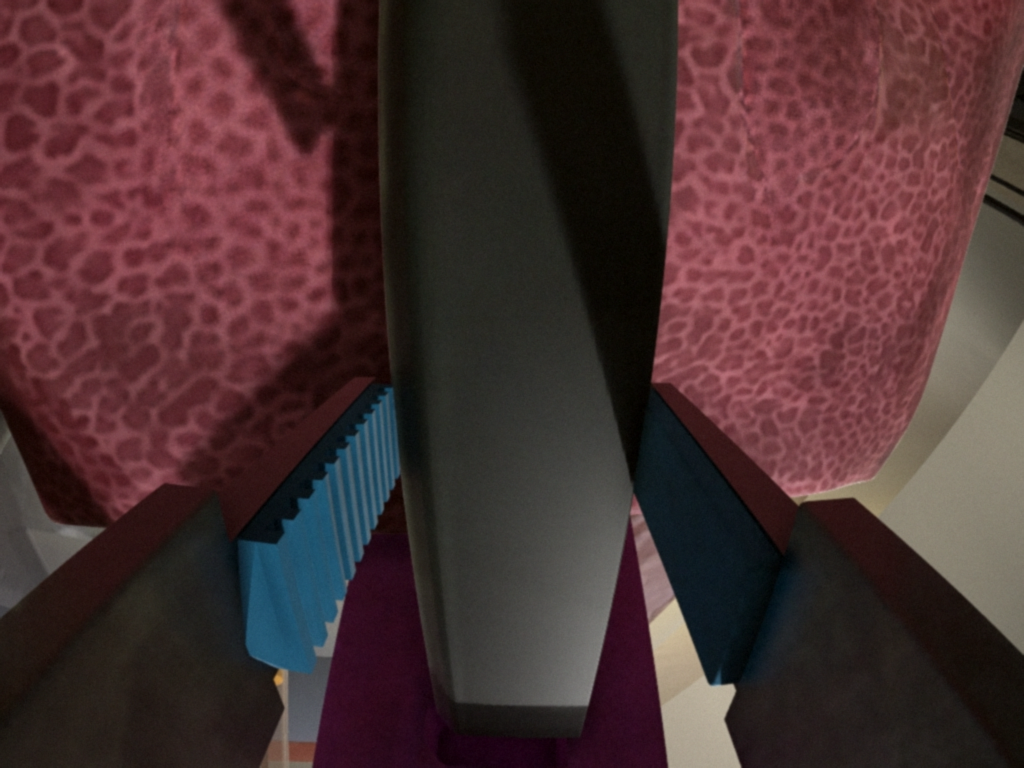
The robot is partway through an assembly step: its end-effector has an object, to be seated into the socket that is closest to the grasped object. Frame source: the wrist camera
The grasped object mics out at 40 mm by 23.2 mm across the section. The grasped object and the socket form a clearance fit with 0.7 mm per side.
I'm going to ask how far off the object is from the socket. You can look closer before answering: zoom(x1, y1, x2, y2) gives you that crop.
zoom(200, 138, 830, 768)
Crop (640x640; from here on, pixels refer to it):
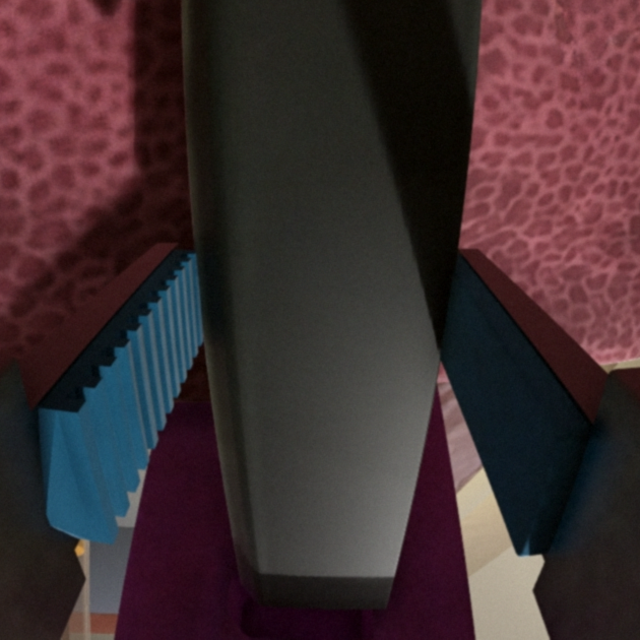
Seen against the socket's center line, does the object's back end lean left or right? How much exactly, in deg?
0°
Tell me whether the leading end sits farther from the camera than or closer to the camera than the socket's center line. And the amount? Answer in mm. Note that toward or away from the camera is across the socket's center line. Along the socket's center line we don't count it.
farther, 5.8 mm
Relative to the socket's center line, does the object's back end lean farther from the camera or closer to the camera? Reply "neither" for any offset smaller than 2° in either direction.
farther
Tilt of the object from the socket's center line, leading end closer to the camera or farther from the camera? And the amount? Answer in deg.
closer, 13°
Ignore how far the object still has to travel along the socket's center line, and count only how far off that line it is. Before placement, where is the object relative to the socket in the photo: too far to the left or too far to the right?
It's too far to the right.
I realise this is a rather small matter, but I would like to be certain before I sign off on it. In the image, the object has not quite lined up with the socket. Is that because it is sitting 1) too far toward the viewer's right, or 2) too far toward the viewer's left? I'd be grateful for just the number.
1
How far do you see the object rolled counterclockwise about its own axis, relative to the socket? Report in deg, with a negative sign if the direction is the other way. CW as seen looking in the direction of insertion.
-1
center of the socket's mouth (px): (299, 600)
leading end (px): (312, 574)
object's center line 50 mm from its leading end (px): (315, 461)
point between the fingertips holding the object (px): (316, 296)
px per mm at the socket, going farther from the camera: 3.1
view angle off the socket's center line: 14°
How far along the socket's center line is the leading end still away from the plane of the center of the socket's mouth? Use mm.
Unclear when looking along the axis: roughly 0 to 14 mm. A side view would settle it.
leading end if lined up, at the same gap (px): (299, 593)
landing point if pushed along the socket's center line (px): (312, 582)
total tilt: 13°
